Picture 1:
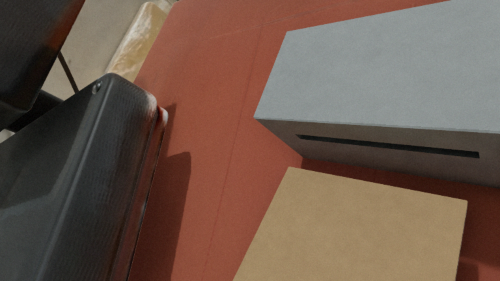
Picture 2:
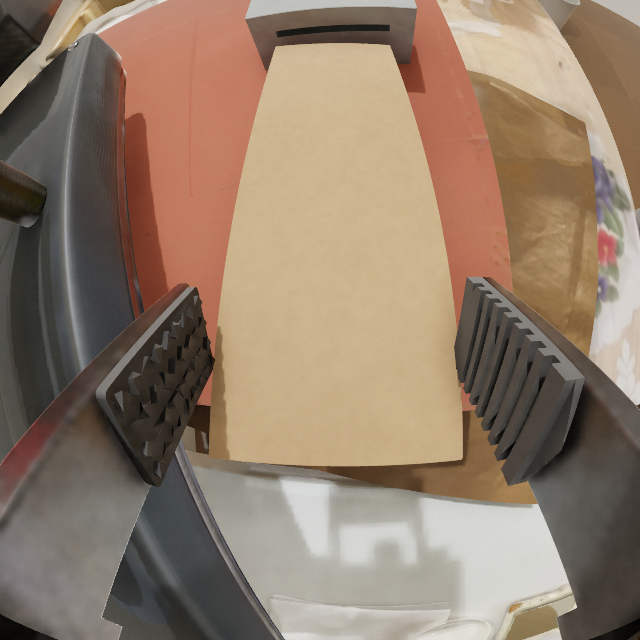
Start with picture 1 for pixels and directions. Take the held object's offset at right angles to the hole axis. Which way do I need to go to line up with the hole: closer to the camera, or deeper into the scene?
Closer to the camera.
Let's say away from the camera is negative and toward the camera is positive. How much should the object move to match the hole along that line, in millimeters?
+2.7 mm
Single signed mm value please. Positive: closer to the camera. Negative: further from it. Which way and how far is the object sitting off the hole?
-2.7
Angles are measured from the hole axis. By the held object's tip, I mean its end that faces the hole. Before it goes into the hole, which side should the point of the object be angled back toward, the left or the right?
It should be angled back toward the left.
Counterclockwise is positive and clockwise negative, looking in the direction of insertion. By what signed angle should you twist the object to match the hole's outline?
+4°
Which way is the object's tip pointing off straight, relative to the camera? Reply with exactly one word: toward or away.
away
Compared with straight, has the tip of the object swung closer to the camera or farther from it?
farther
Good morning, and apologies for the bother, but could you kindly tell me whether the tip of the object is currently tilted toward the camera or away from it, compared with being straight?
Away
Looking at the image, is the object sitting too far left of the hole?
No
